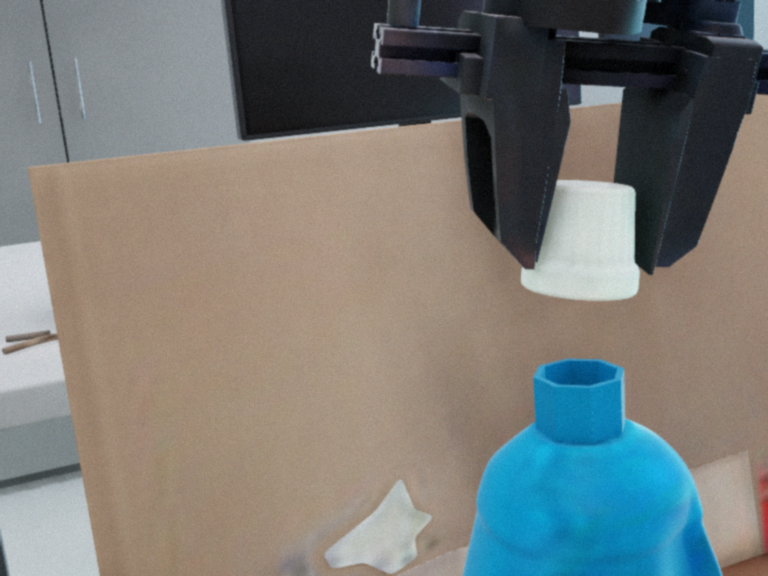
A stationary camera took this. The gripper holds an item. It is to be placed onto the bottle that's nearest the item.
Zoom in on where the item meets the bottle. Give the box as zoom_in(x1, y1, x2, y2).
zoom_in(430, 140, 710, 420)
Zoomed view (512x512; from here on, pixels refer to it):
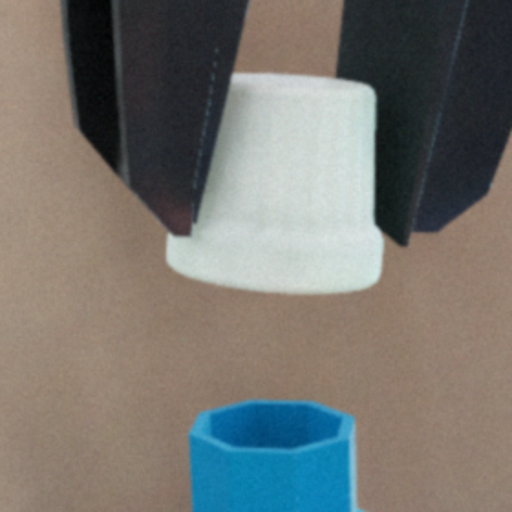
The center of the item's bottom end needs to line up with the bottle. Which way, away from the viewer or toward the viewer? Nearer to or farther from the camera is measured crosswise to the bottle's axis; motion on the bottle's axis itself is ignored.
Toward
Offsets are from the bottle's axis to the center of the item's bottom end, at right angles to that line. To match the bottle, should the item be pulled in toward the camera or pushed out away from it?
Pulled in
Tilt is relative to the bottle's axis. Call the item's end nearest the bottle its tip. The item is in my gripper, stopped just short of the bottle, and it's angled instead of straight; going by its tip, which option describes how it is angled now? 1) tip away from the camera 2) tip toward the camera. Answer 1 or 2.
2
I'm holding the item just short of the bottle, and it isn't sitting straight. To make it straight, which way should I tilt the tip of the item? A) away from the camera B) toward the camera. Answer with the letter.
A
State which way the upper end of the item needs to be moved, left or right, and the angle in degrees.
Left, 7 degrees
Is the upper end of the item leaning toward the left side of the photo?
No
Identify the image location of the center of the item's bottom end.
[271, 273]
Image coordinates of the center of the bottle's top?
[271, 425]
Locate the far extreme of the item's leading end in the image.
[269, 253]
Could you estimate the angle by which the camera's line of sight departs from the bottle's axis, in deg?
71°
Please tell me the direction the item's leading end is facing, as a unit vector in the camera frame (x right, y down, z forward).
[-0.04, 0.98, 0.21]
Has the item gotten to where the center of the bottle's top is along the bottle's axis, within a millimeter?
No
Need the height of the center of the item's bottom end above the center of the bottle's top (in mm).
18.3 mm
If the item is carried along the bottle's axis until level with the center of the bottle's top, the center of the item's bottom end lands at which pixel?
[276, 413]
